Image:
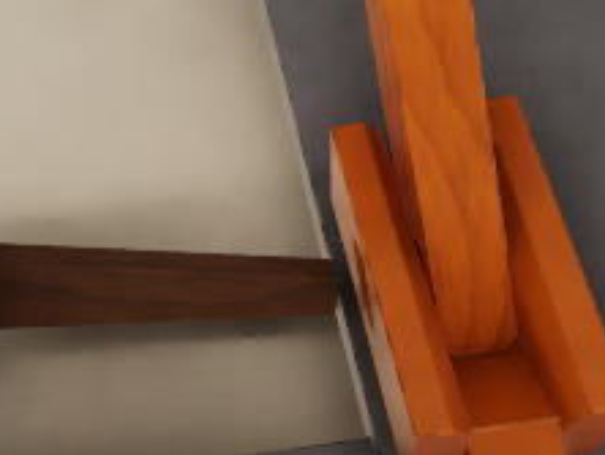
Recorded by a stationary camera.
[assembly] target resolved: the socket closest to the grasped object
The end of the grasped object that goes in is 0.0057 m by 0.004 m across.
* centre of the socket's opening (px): x=364, y=284
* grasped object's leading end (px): x=334, y=286
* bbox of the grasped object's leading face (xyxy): [328, 256, 340, 317]
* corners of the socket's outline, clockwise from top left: x=353, y=237, x=362, y=261, x=376, y=331, x=366, y=305
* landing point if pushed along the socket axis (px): x=364, y=281
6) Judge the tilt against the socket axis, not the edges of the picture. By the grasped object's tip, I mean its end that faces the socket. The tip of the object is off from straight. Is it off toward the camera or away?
away
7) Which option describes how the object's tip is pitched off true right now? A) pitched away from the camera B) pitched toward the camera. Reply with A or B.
A
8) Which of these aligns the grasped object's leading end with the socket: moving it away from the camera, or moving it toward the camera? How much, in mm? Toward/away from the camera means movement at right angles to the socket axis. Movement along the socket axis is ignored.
Unclear from this view: probably between 11.0 mm toward and 3.0 mm away. I'd look again from closer, or from another side.
